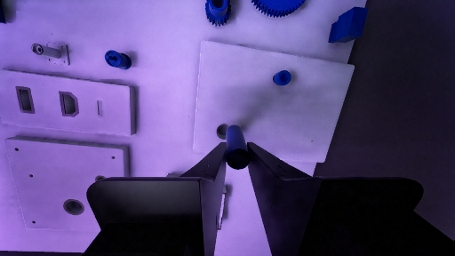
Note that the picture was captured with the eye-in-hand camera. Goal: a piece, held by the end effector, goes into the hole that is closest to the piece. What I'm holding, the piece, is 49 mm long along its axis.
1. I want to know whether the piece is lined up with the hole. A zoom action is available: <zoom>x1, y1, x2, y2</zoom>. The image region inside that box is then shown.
<zoom>200, 90, 300, 190</zoom>
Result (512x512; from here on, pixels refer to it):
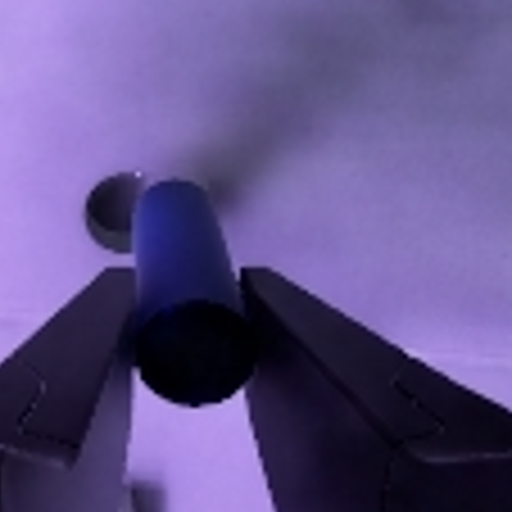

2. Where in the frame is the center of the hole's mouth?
(126, 213)

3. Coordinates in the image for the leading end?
(174, 217)

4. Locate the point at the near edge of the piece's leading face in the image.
(164, 179)

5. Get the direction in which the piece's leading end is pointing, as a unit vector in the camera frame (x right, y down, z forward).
[-0.01, -0.33, 0.94]

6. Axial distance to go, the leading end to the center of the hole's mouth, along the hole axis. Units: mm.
Unclear from this far: roughly 7 to 23 mm. A closer look would settle it.

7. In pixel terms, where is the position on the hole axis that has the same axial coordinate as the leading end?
(128, 226)

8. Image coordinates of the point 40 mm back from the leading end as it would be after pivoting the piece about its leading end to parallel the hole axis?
(207, 298)

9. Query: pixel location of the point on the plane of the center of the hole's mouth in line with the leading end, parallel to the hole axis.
(169, 205)

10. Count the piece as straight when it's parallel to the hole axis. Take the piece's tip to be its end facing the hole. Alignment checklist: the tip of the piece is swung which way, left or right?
right

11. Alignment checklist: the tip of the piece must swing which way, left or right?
left
